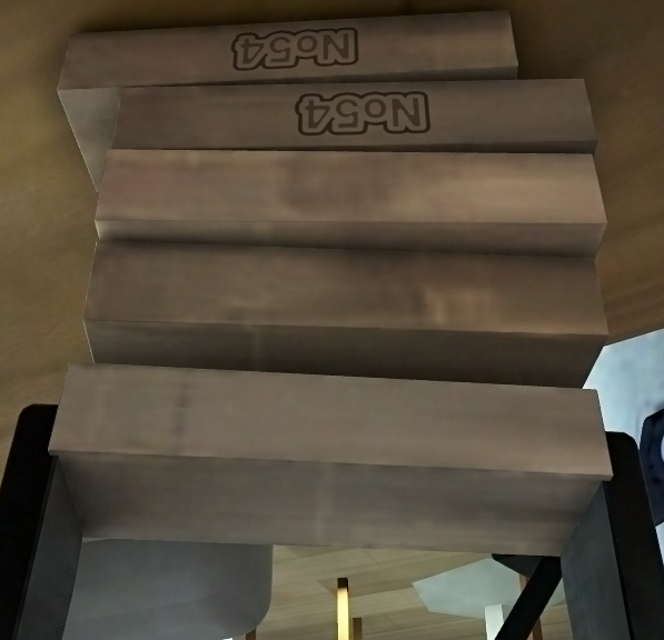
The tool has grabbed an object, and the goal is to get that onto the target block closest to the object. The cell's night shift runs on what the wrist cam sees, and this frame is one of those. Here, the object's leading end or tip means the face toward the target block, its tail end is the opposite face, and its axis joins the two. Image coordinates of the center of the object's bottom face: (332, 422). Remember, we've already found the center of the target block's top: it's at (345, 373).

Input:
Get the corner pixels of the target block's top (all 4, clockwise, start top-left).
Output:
(79, 317), (612, 334), (568, 420), (103, 409)

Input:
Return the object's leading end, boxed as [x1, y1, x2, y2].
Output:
[68, 360, 597, 475]

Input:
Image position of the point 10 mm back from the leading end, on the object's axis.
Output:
(331, 480)

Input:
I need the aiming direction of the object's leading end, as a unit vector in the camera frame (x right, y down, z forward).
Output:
[0.00, -0.77, 0.64]

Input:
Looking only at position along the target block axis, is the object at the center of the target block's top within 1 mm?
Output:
no

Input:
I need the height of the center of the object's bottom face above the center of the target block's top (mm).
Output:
6.3 mm

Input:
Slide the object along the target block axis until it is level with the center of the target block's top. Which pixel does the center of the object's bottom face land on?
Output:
(332, 387)

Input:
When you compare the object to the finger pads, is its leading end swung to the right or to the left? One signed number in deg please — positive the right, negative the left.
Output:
0

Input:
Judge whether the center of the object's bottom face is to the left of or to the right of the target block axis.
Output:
left

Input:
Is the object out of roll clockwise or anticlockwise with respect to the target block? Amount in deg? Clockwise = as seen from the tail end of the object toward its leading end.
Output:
clockwise, 1 deg

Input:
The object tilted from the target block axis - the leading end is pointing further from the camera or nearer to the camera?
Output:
further

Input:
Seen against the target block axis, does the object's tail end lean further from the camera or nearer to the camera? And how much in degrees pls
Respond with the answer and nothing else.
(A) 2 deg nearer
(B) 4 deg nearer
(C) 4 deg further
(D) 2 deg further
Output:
B

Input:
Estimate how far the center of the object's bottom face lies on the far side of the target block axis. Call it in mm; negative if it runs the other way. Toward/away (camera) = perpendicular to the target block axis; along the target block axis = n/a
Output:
+3.9

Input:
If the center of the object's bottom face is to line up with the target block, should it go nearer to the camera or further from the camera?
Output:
nearer

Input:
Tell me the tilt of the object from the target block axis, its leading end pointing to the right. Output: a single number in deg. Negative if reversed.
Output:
+1
